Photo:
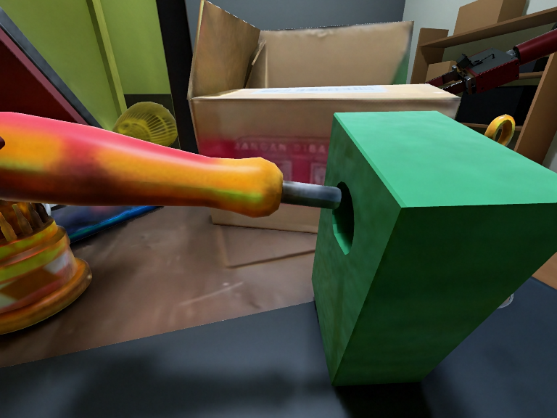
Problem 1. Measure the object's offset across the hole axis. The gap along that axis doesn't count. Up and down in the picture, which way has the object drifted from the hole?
Up
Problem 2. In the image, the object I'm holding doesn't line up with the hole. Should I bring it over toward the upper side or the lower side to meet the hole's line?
lower
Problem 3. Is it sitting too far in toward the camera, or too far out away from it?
Too far in toward the camera
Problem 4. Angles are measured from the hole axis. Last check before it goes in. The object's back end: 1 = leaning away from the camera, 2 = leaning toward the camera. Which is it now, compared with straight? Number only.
2
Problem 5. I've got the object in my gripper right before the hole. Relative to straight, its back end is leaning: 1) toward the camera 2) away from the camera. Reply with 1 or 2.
1
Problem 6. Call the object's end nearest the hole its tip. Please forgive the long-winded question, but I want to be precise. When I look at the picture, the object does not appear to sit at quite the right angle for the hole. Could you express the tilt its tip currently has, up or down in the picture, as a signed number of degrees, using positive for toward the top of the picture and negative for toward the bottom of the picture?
-8°
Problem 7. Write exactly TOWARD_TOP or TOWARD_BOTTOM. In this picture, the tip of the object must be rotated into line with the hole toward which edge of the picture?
TOWARD_TOP
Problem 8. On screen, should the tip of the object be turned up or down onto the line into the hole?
up
